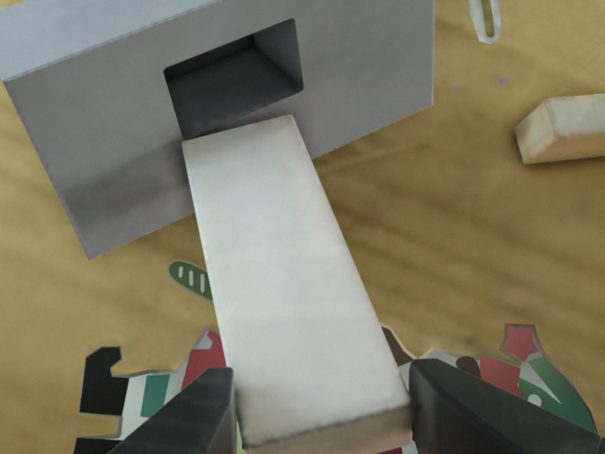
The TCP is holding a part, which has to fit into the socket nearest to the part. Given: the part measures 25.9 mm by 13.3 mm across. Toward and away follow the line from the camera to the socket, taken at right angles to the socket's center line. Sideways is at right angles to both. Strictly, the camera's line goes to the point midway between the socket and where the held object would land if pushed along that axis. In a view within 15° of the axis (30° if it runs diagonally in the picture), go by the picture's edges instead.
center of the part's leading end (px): (241, 149)
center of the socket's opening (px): (237, 80)
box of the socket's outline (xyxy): [162, 16, 304, 141]
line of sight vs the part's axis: 39 deg
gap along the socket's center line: 4.6 mm
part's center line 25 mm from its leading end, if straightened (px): (292, 208)
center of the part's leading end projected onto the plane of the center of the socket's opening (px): (233, 139)
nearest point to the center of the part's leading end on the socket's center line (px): (246, 89)
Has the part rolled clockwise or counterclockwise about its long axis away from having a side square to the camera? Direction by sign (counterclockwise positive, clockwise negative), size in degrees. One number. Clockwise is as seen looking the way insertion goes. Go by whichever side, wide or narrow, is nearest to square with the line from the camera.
-4
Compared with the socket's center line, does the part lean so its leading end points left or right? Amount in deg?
14 deg right
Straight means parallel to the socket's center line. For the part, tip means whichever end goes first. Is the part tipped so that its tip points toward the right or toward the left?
Its tip points toward the right.
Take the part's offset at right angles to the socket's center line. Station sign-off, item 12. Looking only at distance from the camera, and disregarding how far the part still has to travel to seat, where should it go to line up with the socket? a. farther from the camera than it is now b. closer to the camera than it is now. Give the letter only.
b
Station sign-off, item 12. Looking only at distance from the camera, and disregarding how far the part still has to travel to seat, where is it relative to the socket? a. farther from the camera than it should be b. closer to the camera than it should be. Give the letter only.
a
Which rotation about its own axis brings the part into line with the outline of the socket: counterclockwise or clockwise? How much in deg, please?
0 deg
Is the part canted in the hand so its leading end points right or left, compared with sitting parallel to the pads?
left
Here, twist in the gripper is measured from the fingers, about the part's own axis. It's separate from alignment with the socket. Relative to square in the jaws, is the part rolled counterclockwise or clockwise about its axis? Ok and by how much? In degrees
8 deg counterclockwise
